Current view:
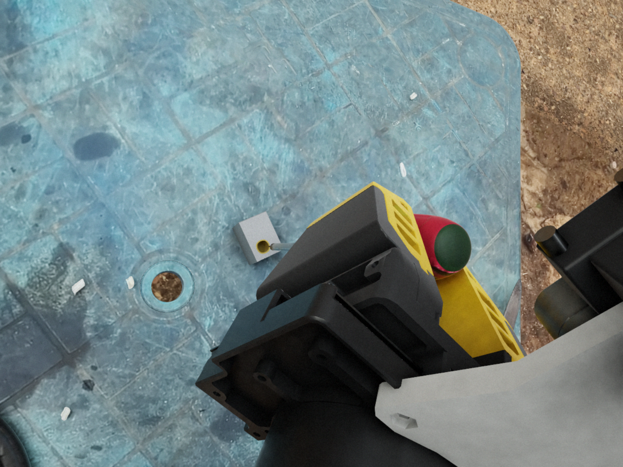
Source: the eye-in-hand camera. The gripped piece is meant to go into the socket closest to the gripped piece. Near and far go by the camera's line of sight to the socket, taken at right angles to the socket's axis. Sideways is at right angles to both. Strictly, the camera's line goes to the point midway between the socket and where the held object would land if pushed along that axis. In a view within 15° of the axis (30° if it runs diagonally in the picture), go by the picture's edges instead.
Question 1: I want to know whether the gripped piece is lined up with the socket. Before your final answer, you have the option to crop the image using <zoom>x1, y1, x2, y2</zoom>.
<zoom>200, 200, 300, 300</zoom>
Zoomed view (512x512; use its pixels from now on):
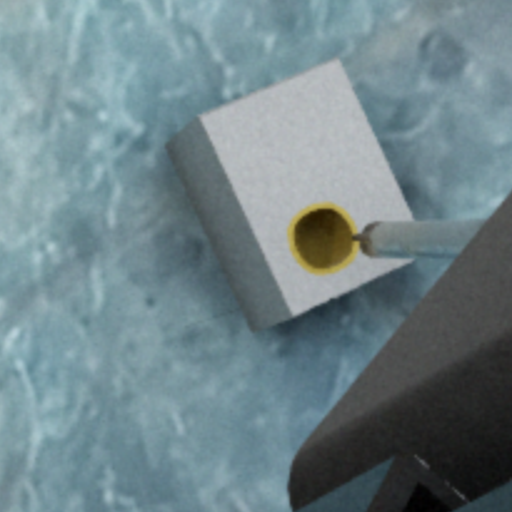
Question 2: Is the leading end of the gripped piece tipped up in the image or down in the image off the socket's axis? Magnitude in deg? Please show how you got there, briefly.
Leading end at (361, 239)
30 mm back along its center line: (424, 240)
If it were straight, that would be at (415, 213)
The difference has a component of 27.1 px down in the image
At about 6.61 px/mm, that's 27.1 / 6.61 = 4.1 mm
Its tail end leans asin(4.1 / 30) = 8° that way, so its leading end points up in the image
Answer: up, 8 deg
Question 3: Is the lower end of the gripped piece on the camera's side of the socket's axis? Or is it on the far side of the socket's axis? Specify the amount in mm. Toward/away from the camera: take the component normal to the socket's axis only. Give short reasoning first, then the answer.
Leading end at (361, 239), socket at (323, 238)
Gap along the axis ≈ 14.9 mm
Pushed straight in, it lands at (337, 250)
Its miss has a component of 6.8 px away from the camera
Scale that way ≈ 5.69 px/mm
Offset = 6.8 / 5.69 = 1.2 mm
Answer: far side, 1.2 mm
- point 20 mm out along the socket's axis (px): (355, 222)
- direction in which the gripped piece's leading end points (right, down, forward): [-0.40, 0.03, 0.92]
